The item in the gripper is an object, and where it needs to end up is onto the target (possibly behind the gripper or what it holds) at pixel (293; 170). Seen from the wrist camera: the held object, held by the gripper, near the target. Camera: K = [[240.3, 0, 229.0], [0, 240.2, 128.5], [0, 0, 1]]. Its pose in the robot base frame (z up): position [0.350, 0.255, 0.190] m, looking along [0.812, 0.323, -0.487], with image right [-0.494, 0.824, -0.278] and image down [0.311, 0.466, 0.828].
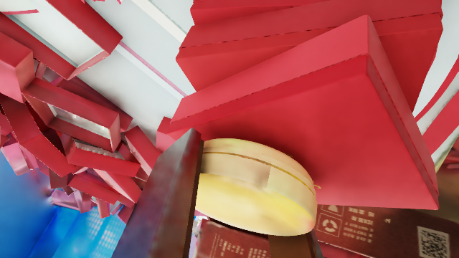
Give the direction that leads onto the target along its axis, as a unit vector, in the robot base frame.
[0.00, 0.00, -1.00]

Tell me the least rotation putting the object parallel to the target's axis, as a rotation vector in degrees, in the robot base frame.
[-3, 4, 0]

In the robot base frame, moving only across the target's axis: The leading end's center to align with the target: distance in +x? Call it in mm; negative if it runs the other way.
-9.9

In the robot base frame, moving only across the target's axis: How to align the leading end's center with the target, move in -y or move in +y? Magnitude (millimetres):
+y, 16.6 mm

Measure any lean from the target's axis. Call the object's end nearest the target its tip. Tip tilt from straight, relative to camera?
5° away from the camera.

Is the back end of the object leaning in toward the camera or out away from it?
toward

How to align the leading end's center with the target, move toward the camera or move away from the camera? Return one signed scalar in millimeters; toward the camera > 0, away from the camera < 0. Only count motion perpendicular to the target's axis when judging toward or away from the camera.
-1.4

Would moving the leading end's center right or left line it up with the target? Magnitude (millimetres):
Right, 19.3 mm

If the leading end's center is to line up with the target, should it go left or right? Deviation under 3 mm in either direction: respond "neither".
Right

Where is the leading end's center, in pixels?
x=248, y=173

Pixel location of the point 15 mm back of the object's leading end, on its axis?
x=240, y=205

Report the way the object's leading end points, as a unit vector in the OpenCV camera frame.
[0.28, -0.78, 0.56]

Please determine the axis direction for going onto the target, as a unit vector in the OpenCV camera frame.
[0.28, -0.83, 0.49]

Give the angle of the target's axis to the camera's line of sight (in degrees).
67°

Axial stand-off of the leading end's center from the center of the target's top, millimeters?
7.3 mm

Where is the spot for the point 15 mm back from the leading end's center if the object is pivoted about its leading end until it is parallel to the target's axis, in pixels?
x=240, y=206

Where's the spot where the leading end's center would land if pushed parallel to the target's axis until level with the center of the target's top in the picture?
x=252, y=159
